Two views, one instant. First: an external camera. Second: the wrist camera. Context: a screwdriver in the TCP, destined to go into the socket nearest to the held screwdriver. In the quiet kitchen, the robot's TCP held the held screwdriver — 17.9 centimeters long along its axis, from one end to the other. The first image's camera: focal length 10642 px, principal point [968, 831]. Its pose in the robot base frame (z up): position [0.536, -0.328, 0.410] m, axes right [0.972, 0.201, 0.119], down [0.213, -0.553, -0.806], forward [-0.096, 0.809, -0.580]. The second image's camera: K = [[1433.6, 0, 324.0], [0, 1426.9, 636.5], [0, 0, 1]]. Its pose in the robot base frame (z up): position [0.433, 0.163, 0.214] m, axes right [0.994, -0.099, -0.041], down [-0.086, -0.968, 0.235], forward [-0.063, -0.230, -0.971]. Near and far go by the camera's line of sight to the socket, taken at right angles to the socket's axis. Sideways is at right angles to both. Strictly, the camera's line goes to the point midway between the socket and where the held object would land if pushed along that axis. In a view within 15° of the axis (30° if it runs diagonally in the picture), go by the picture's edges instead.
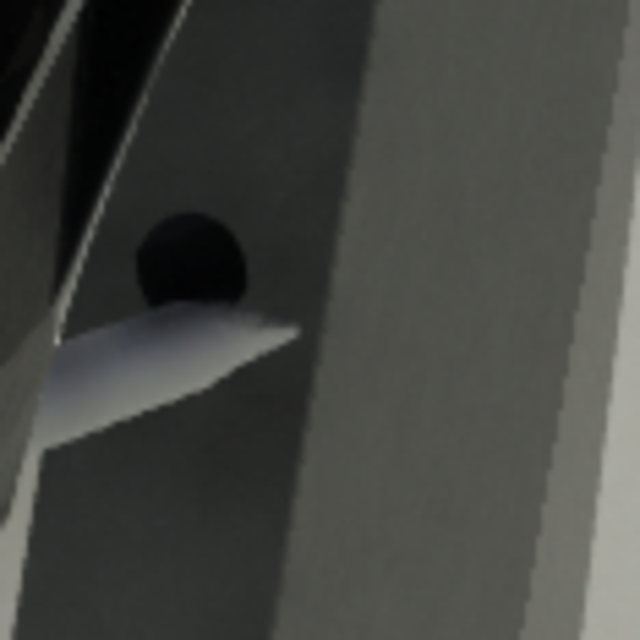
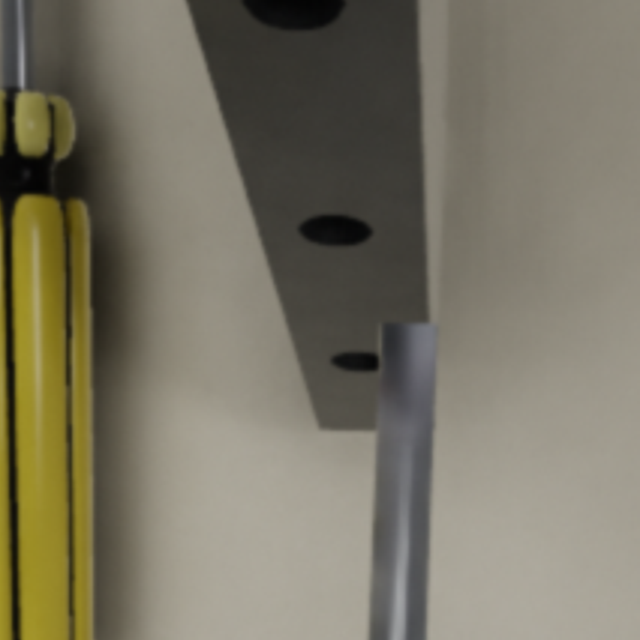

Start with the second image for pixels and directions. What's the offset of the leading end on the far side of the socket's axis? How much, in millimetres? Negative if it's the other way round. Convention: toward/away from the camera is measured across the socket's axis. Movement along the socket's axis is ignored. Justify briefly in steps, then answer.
The second image: leading end at [408, 325], socket at [335, 231]
The first image: leading end at [255, 320], socket at [191, 270]
Let g be the gap along the axis, d the offset away from the second image's camera, and s the offset to the right in the second image
s ≈ 6.9 mm
In the second image it looks 7.8 mm out along the axis: 0.91 g + 0.4 d - 0.01 s = 7.8
In the first image it looks 3.9 mm across the axis (down is positive): 0.79 d + 0.61 s = 3.9
Solving: g = 8.8 mm, d = -0.4 mm
Answer: -0.4
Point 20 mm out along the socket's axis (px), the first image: [71, 319]
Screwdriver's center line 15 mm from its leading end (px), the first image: [168, 352]
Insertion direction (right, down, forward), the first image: [0.26, -0.18, 0.95]
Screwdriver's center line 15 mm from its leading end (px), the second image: [402, 488]
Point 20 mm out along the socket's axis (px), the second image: [325, 445]
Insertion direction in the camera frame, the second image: [0.05, -0.99, 0.14]
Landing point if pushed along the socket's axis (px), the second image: [412, 232]
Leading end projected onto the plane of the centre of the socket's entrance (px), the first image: [305, 298]
